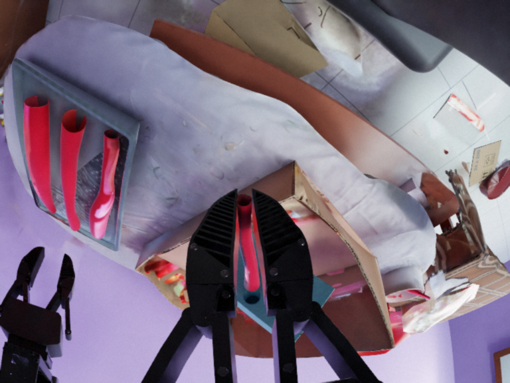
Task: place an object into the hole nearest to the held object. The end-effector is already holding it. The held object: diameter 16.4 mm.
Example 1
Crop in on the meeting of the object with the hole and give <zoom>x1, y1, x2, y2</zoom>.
<zoom>190, 240, 290, 340</zoom>
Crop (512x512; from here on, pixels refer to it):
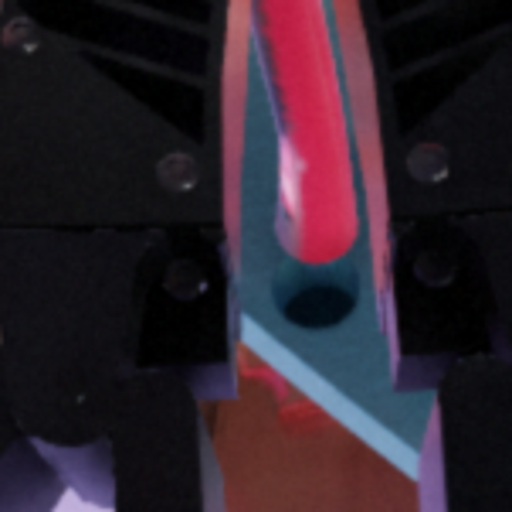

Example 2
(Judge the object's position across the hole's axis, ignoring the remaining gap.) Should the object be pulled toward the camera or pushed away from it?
pulled

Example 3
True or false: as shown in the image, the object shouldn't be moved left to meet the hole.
False

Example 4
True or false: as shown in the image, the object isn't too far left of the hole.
True

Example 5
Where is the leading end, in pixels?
[316, 226]

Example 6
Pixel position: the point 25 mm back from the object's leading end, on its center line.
[311, 178]

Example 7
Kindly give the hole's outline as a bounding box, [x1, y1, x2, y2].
[271, 246, 360, 329]

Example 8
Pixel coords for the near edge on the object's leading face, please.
[322, 263]

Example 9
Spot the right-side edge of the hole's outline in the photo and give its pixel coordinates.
[360, 280]

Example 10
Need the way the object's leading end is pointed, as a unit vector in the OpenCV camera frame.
[0.03, 0.67, 0.74]

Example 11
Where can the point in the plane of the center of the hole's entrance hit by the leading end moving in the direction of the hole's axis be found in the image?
[319, 244]
